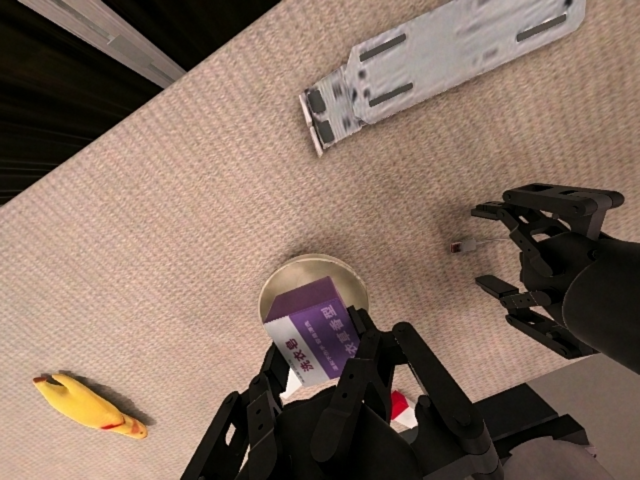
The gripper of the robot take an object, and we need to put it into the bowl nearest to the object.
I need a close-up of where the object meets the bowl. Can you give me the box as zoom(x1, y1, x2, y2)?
zoom(220, 210, 430, 420)
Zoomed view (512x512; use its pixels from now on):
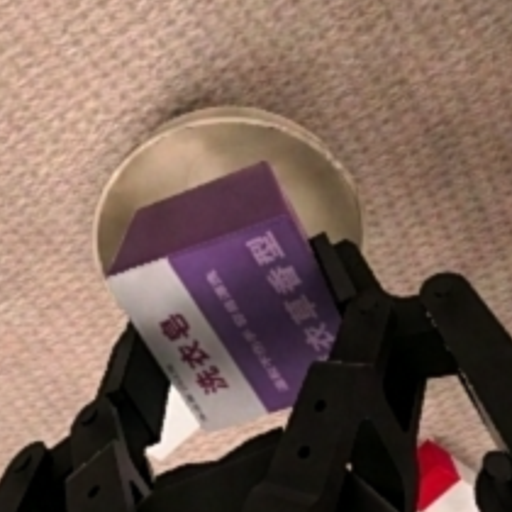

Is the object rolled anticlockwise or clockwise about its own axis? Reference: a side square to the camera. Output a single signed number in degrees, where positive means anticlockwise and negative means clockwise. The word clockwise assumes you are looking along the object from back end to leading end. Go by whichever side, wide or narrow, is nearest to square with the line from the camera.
29

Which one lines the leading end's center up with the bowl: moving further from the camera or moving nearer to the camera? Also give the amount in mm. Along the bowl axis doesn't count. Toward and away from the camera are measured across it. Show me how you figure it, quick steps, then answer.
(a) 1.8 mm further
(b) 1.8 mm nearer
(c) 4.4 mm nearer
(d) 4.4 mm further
Leading end at (237, 251), bowl at (230, 246)
Gap along the axis ≈ 9.8 mm
Pushed straight in, it lands at (237, 237)
Its miss has a component of 8.8 px nearer to the camera
Scale that way ≈ 1.99 px/mm
Offset = 8.8 / 1.99 = 4.4 mm
So: d

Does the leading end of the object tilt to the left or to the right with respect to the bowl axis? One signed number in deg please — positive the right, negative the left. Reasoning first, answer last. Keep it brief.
Leading end at (237, 251)
30 mm back along its center line: (234, 305)
If it were straight, that would be at (237, 305)
The difference has a component of 2.9 px to the left
At about 2.83 px/mm, that's 2.9 / 2.83 = 1.0 mm
Its back end leans asin(1.0 / 30) = 2° that way, so its leading end points to the right
So: 2

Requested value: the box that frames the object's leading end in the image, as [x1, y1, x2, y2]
[133, 152, 337, 340]

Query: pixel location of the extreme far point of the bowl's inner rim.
(230, 353)

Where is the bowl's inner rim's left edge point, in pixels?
(97, 246)

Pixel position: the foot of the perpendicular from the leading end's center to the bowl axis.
(230, 261)
